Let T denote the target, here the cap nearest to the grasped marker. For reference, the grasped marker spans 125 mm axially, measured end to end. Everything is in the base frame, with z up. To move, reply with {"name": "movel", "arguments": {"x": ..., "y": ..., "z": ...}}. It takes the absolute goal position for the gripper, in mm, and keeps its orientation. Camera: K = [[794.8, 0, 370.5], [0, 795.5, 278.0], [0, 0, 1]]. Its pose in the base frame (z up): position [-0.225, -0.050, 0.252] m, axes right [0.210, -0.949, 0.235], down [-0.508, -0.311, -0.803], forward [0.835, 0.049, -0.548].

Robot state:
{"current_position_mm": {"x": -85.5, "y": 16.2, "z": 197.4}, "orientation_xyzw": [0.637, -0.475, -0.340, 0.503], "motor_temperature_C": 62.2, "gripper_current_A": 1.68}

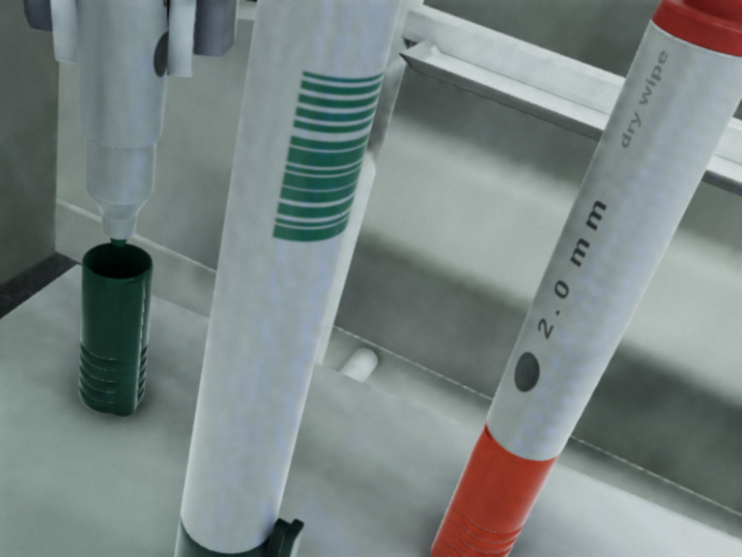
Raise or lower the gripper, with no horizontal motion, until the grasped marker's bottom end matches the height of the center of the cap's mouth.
{"name": "movel", "arguments": {"x": -85.5, "y": 16.2, "z": 192.5}}
